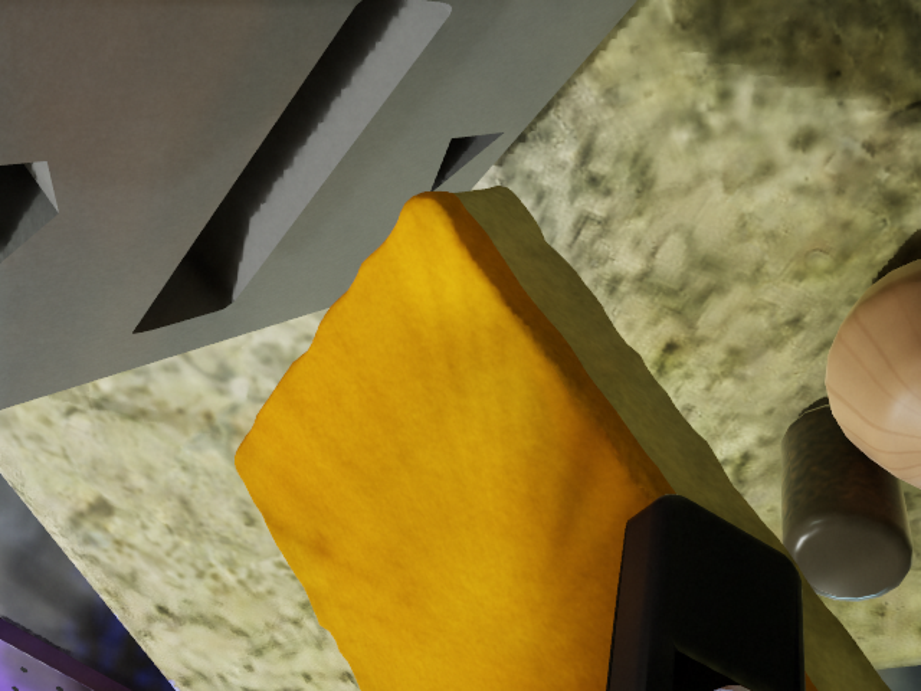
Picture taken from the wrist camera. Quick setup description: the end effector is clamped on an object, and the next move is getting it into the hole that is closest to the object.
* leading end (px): (349, 324)
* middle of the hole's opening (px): (283, 181)
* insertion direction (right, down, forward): [-0.61, -0.77, 0.18]
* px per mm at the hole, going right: 6.4
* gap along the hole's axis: 22.3 mm
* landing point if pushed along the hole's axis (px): (270, 220)
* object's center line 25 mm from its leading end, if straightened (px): (443, 447)

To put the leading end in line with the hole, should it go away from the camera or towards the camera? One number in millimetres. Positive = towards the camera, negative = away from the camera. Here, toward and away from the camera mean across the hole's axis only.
9.5

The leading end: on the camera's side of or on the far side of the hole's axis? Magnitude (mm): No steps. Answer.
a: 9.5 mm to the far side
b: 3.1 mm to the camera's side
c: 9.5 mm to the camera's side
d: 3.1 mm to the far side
a

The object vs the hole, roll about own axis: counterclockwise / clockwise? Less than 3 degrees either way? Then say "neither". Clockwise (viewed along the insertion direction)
counterclockwise

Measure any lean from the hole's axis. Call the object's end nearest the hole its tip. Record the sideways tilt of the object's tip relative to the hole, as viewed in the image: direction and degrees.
Right, 3°

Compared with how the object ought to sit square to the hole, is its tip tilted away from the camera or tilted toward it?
Away from the camera
